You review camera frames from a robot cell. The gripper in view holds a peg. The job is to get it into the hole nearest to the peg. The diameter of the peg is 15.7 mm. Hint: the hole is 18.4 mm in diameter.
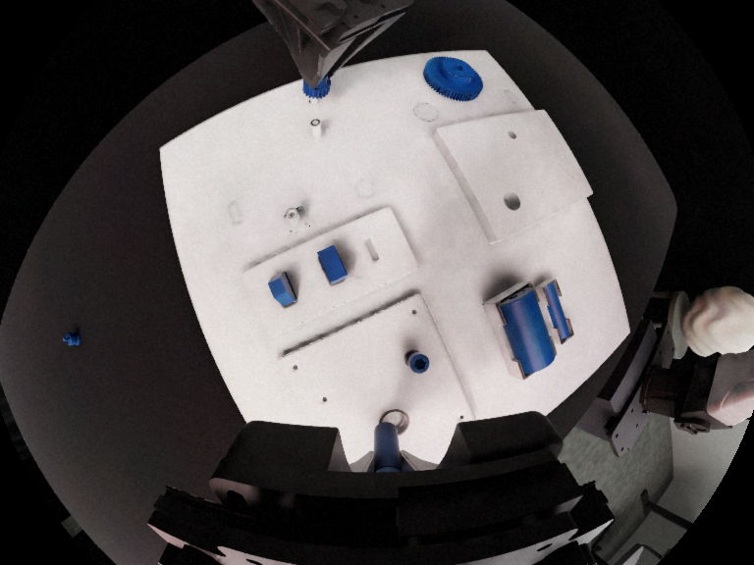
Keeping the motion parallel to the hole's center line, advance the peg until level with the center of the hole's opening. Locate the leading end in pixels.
(383, 425)
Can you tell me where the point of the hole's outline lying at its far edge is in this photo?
(398, 433)
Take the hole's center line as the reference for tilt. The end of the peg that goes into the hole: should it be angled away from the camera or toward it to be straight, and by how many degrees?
Away from the camera, 3°
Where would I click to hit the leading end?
(385, 431)
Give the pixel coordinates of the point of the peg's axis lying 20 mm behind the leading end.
(386, 447)
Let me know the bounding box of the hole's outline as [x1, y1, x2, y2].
[382, 411, 407, 434]
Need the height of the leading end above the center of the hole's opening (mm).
9.8 mm
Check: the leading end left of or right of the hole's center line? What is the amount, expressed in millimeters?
left, 7.9 mm
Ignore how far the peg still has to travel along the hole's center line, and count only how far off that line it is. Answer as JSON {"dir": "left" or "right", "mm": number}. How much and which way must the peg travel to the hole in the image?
{"dir": "right", "mm": 7.9}
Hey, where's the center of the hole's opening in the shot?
(394, 423)
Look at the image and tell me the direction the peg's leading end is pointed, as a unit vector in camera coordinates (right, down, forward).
[0.01, -0.01, 1.00]
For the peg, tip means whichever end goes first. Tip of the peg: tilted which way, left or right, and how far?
8° to the right
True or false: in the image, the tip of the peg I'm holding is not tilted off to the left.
True
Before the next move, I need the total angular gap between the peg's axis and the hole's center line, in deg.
9°
